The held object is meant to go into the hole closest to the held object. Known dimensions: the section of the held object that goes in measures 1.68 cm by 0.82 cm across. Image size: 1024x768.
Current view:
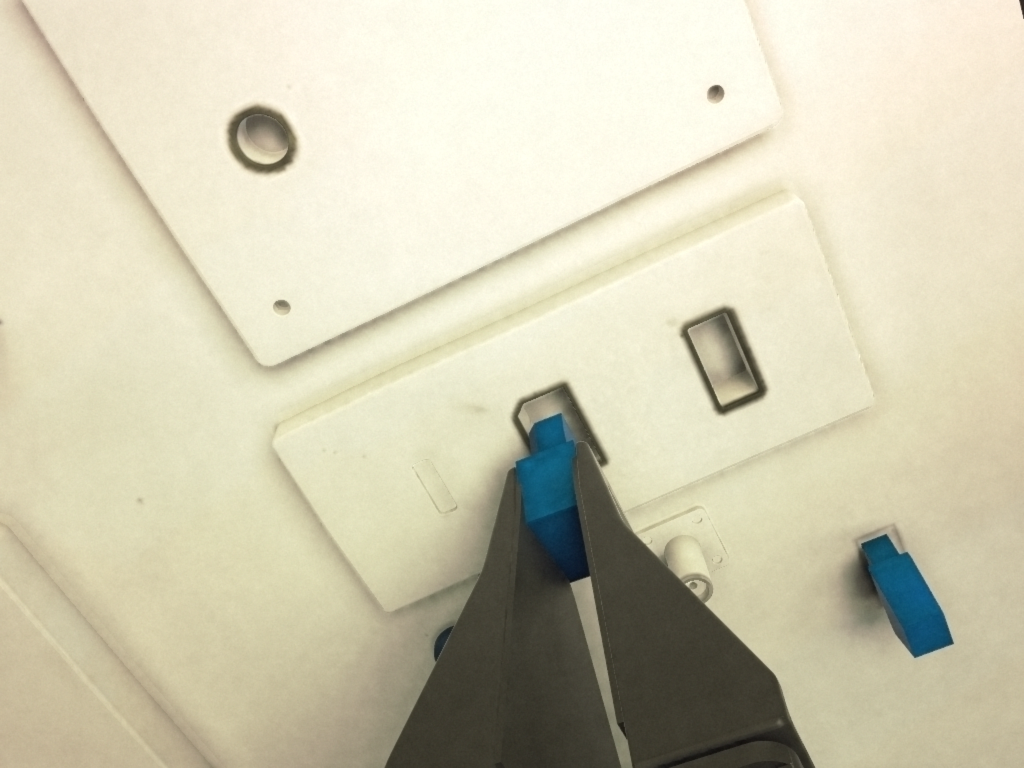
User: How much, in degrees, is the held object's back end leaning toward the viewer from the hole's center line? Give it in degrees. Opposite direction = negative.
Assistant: -16
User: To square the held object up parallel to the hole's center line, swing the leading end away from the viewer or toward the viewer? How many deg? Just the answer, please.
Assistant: 16° away
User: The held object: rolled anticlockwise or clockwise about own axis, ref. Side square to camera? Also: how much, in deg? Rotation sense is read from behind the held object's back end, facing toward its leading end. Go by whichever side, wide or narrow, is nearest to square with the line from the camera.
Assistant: 15° anticlockwise
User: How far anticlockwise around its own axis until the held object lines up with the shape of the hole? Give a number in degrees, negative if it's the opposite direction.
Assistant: 1
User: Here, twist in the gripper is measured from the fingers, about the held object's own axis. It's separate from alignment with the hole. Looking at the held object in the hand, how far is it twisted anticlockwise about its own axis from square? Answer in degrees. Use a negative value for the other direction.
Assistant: -2
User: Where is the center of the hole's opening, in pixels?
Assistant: (557, 435)
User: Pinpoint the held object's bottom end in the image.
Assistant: (558, 445)
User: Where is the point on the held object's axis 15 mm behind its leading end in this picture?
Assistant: (567, 500)
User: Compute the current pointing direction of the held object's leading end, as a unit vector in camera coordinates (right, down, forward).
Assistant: [-0.09, -0.67, 0.74]
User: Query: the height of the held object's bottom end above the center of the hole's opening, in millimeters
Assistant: 3.7
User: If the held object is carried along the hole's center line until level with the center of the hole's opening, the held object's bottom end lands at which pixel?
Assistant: (556, 436)
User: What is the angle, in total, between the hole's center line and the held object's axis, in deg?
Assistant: 16
